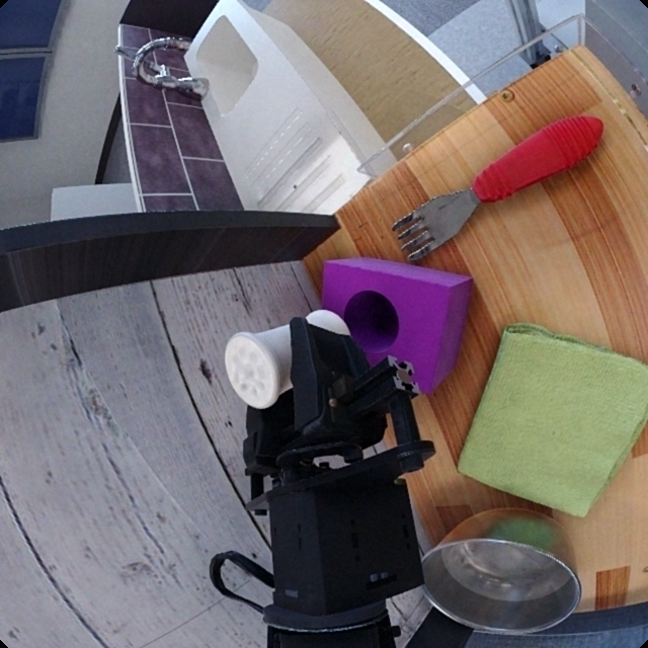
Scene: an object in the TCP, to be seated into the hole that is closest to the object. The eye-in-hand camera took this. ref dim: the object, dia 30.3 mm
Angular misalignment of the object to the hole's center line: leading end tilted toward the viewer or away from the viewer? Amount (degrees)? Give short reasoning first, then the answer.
If it were straight, the object would be seen about 43° from end-on
It's seen about 39° from end-on
Its back end leans 43 - 39 = 4° toward the viewer, so its leading end points away from the viewer
Final answer: away, 4°
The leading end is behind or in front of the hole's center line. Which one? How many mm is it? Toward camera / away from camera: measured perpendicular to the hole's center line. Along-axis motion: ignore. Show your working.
Leading end at (327, 339), hole at (370, 322)
Gap along the axis ≈ 19.6 mm
Pushed straight in, it lands at (350, 330)
Its miss has a component of 21.6 px away from the viewer
Scale that way ≈ 1.53 px/mm
Offset = 21.6 / 1.53 = 14.1 mm
Final answer: behind, 14.1 mm
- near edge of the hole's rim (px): (396, 311)
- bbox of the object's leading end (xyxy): [303, 309, 353, 369]
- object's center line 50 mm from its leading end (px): (248, 371)
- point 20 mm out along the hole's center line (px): (347, 331)
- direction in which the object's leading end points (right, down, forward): [0.59, -0.20, 0.78]
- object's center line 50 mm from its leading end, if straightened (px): (244, 372)
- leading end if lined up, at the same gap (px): (347, 331)
